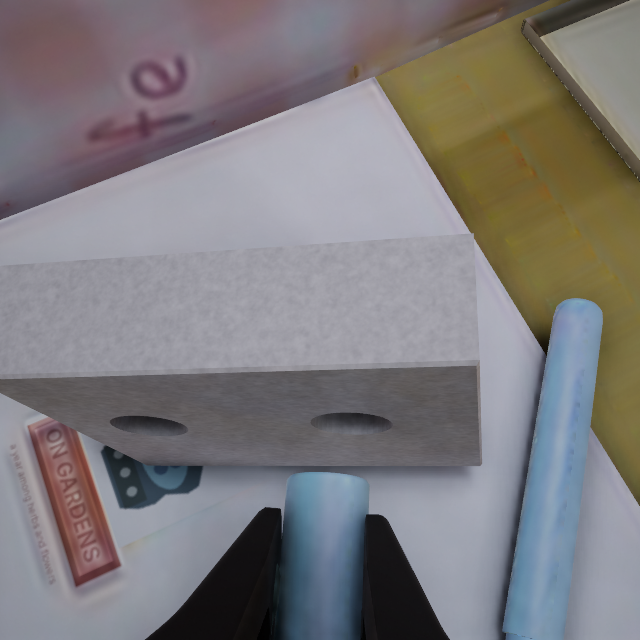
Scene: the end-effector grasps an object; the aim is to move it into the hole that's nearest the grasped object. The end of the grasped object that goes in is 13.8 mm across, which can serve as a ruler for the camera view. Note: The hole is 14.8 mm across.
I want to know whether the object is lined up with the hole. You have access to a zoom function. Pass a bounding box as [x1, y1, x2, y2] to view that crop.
[110, 270, 480, 640]
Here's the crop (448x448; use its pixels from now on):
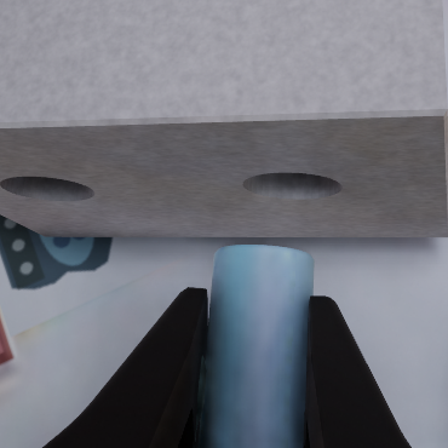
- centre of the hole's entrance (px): (292,186)
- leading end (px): (264,254)
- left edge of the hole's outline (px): (242,184)
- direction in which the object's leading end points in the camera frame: [0.06, -0.92, 0.39]
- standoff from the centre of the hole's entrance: 11 mm
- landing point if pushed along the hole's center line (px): (267,174)

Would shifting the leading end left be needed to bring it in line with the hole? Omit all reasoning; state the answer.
no

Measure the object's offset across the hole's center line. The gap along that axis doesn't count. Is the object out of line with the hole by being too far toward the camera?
Yes
